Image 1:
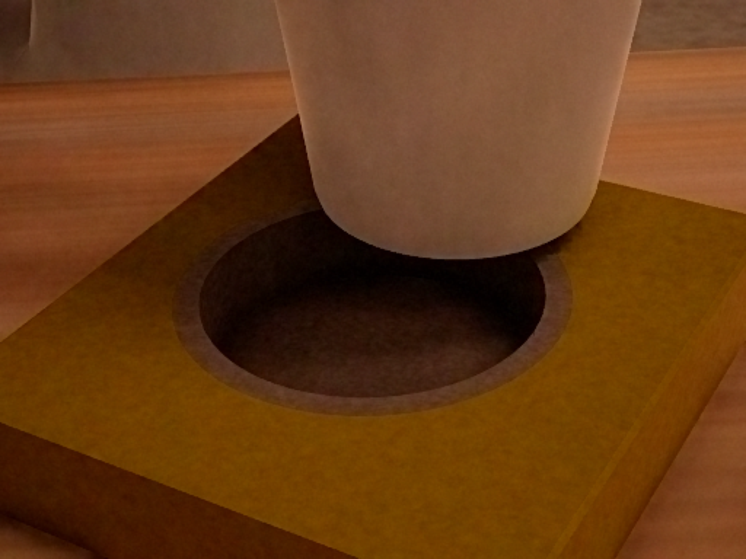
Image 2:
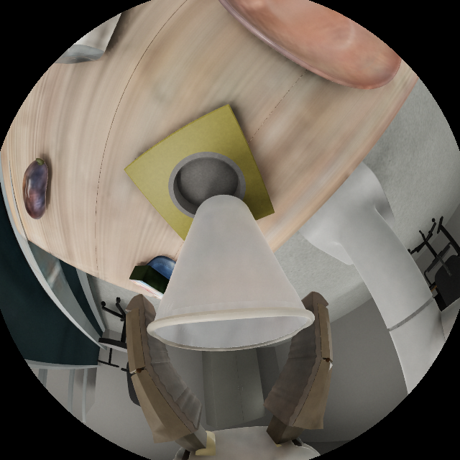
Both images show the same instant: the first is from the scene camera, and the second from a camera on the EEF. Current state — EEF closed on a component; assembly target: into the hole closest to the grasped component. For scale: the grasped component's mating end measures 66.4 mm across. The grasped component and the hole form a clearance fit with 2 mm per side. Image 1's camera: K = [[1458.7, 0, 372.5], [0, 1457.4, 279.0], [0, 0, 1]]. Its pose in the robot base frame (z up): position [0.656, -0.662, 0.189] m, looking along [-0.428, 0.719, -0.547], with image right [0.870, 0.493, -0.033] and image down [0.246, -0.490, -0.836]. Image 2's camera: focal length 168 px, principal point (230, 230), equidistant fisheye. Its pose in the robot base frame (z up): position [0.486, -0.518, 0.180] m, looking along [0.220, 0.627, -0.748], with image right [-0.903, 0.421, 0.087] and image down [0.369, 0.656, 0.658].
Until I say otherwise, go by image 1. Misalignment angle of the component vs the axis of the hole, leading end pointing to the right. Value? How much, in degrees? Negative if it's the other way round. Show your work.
Leading end at (454, 185)
30 mm back along its center line: (456, 60)
If it were straight, that would be at (454, 60)
The difference has a component of 2.0 px to the right
At about 4.82 px/mm, that's 2.0 / 4.82 = 0.4 mm
Its back end leans asin(0.4 / 30) = 1° that way, so its leading end points to the left
Final answer: -1
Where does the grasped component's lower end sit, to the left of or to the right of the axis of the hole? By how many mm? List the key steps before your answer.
Leading end at (454, 185), hole at (372, 290)
Gap along the axis ≈ 5.6 mm
Pushed straight in, it lands at (454, 207)
Its miss has a component of 84.1 px to the right
Scale that way ≈ 4.72 px/mm
Offset = 84.1 / 4.72 = 17.8 mm
Final answer: 17.8 mm right
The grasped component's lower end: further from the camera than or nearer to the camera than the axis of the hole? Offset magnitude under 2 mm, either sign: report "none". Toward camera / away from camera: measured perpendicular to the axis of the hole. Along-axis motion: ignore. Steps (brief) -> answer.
Image 1: leading end at (454, 185), hole at (372, 290)
Image 2: leading end at (223, 217), hole at (206, 189)
Let g be the gap along the axis, d the offset away from image 1's camera, and s the offset to the right in image 1
s ≈ 17.8 mm
In image 1 it looks 22.3 mm out along the axis: 0.83 g + 0.55 d - 0.02 s = 22.3
In image 2 it looks 20.0 mm across the axis (right is positive): 0.88 d - 0.48 s = 20.0
Solving: g = 5.8 mm, d = 32.4 mm
Final answer: Further
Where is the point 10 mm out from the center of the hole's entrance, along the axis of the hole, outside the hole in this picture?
(370, 249)
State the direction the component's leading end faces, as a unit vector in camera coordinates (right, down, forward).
[0.02, 0.83, 0.55]
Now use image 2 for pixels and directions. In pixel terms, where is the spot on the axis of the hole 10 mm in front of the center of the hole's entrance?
(206, 194)
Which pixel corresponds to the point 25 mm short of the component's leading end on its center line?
(224, 233)
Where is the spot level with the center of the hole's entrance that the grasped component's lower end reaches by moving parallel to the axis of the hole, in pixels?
(222, 215)
